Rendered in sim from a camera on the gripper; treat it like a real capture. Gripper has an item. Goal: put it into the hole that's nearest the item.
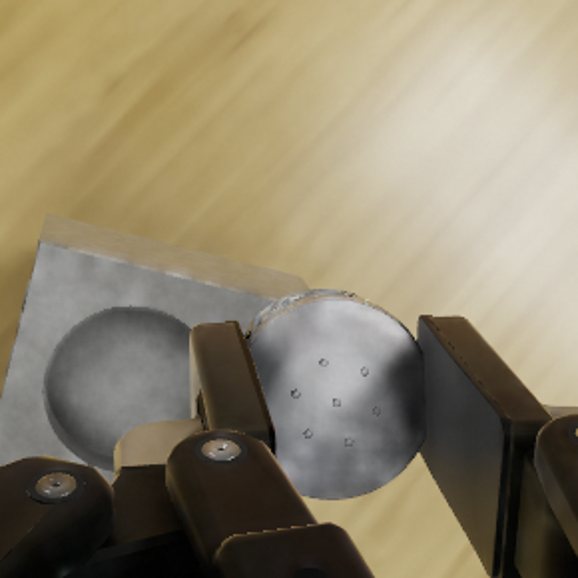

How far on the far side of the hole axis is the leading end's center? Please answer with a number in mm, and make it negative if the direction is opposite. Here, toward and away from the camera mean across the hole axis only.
-5.0

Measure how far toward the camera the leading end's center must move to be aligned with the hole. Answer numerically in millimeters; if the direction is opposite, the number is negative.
-5.0

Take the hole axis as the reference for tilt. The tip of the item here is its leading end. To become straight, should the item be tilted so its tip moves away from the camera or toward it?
It should be tilted so its tip moves toward the camera.
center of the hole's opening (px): (130, 390)
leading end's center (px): (322, 387)
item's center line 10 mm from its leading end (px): (336, 401)
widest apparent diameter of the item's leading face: 197 px
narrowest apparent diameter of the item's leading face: 193 px
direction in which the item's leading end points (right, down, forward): [-0.02, -0.02, 1.00]
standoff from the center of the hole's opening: 33.7 mm
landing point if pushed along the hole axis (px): (287, 322)
